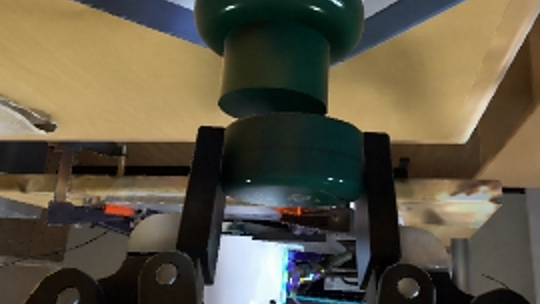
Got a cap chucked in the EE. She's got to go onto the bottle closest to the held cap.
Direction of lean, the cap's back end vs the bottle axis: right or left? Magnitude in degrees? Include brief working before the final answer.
Leading end at (294, 134)
10 mm back along its center line: (292, 169)
If it were straight, that would be at (292, 168)
The difference has a component of 0.7 px right
At about 3.59 px/mm, that's 0.7 / 3.59 = 0.2 mm
Its back end leans asin(0.2 / 10) = 1° that way, so its leading end points left
Final answer: 1 degree right
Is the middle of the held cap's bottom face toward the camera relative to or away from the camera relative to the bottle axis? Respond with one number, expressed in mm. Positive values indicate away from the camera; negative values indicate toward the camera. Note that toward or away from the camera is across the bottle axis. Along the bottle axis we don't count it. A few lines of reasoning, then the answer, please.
Leading end at (294, 134), bottle at (272, 108)
Gap along the axis ≈ 6.4 mm
Pushed straight on, it lands at (295, 113)
Its miss has a component of 3.3 px away from the camera
Scale that way ≈ 1.21 px/mm
Offset = 3.3 / 1.21 = 2.7 mm
Final answer: 2.7
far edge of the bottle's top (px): (272, 126)
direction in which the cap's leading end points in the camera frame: [0.03, -0.95, 0.31]
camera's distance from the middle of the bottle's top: 14.1 cm
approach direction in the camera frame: [0.05, -0.94, 0.32]
